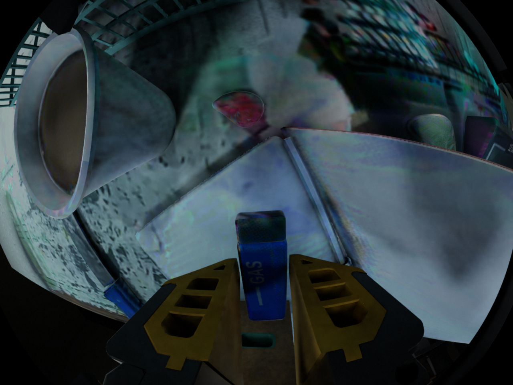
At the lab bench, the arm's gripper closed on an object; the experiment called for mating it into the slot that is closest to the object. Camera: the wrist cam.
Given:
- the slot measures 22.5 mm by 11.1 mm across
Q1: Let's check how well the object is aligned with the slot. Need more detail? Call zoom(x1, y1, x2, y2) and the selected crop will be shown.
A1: zoom(170, 170, 370, 370)
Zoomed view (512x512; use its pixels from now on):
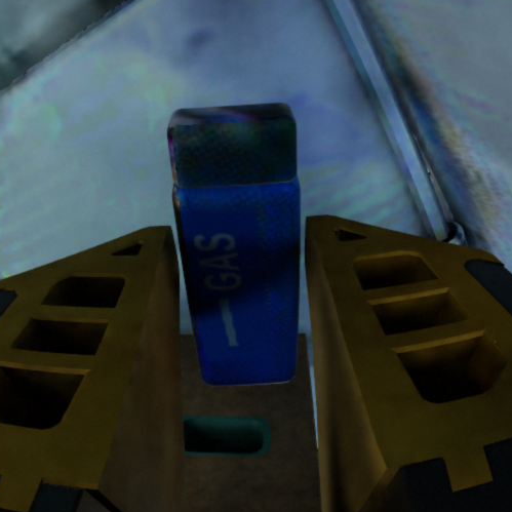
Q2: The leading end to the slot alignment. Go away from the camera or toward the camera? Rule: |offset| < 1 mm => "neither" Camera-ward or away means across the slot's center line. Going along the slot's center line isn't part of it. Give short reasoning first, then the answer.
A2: Leading end at x=248, y=373, slot at x=220, y=435
Gap along the axis ≈ 27.7 mm
Pushed straight in, it lands at x=250, y=428
Its miss has a component of 5.2 px away from the camera
Scale that way ≈ 2.99 px/mm
Offset = 5.2 / 2.99 = 1.7 mm
So: toward
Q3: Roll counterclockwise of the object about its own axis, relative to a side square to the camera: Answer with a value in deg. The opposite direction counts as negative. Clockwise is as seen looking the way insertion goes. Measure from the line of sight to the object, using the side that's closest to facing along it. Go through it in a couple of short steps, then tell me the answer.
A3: Across its leading end, its midline runs from x=203, y=374 to x=293, y=369
Square to the camera, that would run from x=203, y=375 to x=293, y=369
So it's rolled about 1° clockwise
So: -1
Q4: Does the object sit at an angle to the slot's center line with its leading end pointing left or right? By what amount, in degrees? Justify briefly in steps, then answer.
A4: Leading end at x=248, y=373
50 mm back along its center line: x=236, y=200
If it were straight, that would be at x=243, y=200
The difference has a component of 6.4 px left
At about 5.8 px/mm, that's 6.4 / 5.8 = 1.1 mm
Its tail end leans asin(1.1 / 50) = 1° that way, so its leading end points right
So: right, 1°
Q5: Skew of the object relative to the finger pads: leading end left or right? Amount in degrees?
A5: 0°
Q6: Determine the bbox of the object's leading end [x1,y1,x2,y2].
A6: [203, 355, 295, 390]
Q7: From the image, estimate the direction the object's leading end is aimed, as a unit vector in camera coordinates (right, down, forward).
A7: [0.07, 0.95, 0.29]
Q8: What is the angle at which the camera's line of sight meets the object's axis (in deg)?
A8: 36°
